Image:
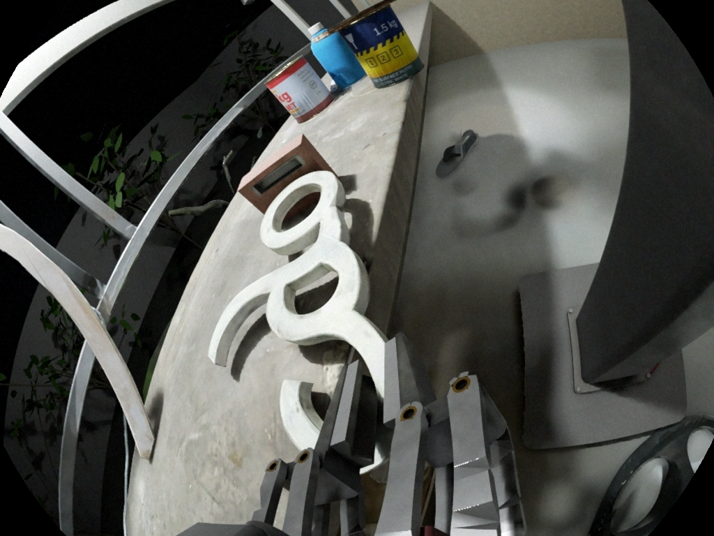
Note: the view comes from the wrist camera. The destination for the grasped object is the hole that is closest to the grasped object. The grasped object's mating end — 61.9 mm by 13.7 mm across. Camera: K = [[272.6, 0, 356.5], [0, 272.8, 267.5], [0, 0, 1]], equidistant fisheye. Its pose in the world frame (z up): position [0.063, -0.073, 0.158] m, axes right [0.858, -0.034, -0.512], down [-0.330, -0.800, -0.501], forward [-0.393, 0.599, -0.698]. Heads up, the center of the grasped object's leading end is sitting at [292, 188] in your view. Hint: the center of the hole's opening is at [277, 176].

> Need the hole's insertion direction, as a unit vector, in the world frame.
[-0.08, 1.00, 0.00]
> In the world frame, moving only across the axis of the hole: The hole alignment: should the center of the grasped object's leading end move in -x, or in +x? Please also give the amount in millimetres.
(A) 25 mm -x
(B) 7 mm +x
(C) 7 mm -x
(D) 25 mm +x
C
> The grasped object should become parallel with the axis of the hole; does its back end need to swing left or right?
Left
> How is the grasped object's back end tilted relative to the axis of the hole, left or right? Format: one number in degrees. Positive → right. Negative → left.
+10
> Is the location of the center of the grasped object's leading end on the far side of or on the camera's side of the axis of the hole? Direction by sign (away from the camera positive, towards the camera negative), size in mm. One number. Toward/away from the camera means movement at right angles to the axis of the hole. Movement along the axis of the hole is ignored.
+8
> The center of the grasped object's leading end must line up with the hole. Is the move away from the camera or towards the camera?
Towards
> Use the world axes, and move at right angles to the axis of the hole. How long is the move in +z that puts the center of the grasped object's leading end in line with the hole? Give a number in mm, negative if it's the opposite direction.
+20
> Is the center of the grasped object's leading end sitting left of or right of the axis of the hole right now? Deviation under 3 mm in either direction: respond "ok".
Right
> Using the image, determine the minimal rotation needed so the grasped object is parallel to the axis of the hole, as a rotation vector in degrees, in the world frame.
[-5, 0, -9]
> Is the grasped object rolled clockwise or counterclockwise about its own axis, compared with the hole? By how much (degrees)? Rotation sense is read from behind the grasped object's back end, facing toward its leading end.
Counterclockwise, 1°
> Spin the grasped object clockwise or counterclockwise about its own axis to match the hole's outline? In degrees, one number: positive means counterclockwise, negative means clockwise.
-1
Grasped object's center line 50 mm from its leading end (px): [298, 215]
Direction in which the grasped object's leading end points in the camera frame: [-0.28, -0.74, 0.61]
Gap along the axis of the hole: 9 mm
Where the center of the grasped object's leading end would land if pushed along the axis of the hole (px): [293, 184]
